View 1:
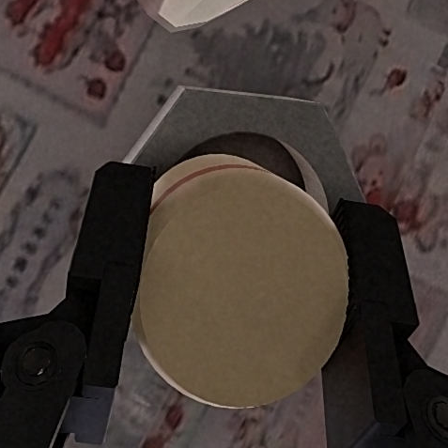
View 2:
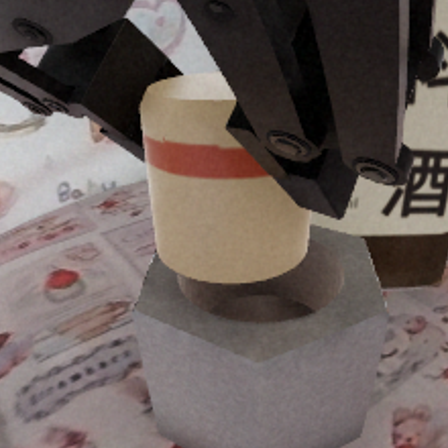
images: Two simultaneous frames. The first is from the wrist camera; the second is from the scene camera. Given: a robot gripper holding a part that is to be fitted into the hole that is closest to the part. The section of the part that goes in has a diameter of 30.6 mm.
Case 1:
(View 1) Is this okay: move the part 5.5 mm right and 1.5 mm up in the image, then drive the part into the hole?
Yes. It's already straight, so go ahead.
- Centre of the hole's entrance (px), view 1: x=242, y=221
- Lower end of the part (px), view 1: x=216, y=239
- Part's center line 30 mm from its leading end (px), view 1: x=243, y=291
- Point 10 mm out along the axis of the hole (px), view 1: x=250, y=234
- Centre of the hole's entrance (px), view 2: x=261, y=269
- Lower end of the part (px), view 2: x=232, y=241
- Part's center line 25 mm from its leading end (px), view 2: x=228, y=117
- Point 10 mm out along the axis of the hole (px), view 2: x=260, y=226
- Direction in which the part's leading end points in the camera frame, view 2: [0.06, 0.82, 0.57]
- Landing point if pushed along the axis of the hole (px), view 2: x=233, y=267
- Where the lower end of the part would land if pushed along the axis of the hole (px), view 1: x=213, y=230

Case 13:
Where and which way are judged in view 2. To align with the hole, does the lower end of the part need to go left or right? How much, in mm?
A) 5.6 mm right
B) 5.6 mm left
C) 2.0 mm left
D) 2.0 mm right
A
